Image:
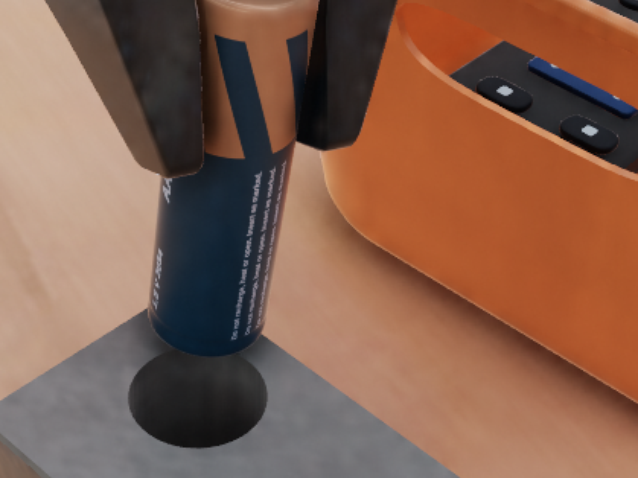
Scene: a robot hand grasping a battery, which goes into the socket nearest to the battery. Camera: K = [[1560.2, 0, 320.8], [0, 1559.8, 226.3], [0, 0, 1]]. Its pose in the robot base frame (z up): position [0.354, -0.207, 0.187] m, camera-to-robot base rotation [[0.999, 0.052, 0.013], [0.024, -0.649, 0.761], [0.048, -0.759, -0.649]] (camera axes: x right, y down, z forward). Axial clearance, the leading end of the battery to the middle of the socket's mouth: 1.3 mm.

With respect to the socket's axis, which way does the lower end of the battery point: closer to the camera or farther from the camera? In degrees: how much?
farther, 1°

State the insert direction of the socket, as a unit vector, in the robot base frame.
[0.00, 0.00, -1.00]

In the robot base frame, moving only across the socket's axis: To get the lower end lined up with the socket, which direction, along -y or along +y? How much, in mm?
-y, 11.7 mm

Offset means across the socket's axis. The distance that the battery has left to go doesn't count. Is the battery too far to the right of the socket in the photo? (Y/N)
Y

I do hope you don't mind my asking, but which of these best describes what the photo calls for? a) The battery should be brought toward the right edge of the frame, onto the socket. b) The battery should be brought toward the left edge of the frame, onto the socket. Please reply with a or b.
b

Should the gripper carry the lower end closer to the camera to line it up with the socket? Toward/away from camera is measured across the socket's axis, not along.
yes
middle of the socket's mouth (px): (198, 395)
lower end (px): (206, 317)
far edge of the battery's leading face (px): (206, 276)
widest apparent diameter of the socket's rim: 140 px
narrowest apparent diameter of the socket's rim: 102 px
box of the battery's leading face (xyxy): [147, 276, 265, 360]
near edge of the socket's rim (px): (198, 448)
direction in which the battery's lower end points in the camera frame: [-0.14, 0.75, 0.65]
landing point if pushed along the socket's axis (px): (206, 325)
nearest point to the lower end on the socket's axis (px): (198, 387)
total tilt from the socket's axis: 5°
